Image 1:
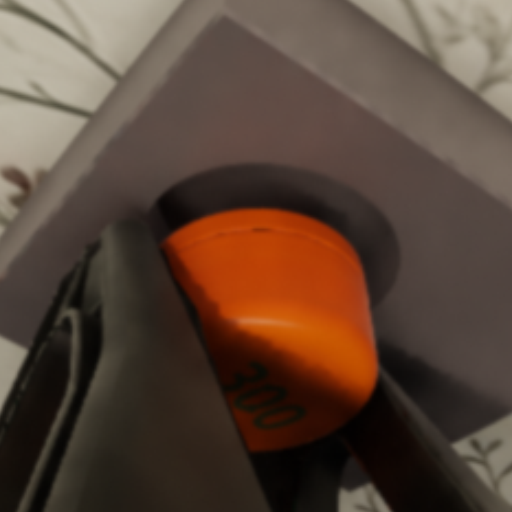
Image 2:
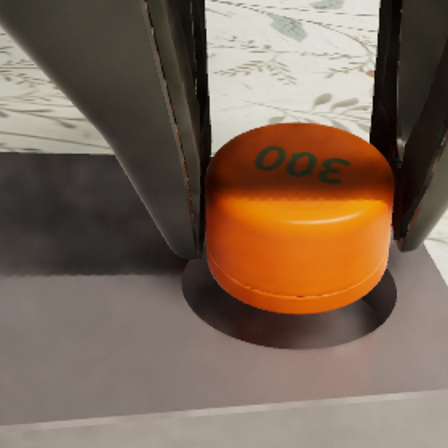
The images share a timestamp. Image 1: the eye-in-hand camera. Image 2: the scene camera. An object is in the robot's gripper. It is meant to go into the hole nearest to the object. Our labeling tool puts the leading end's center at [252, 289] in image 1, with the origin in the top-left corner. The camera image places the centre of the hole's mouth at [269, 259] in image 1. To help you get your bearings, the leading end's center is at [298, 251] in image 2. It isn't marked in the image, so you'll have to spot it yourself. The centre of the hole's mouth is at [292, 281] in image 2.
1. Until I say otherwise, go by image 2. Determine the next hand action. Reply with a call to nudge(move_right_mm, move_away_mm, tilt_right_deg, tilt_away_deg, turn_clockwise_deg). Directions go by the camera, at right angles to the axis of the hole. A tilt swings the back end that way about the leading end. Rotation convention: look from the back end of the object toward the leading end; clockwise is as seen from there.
nudge(-0.6, -1.9, 3, 9, 0)
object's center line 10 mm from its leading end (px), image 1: [256, 347]
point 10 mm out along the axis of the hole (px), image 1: [262, 316]
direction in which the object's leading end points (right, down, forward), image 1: [-0.05, -0.62, 0.78]
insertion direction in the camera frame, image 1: [0.11, -0.67, 0.74]
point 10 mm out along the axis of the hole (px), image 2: [297, 231]
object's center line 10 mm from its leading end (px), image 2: [300, 204]
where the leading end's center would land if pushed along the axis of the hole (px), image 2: [296, 275]
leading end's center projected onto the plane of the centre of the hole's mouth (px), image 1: [256, 262]
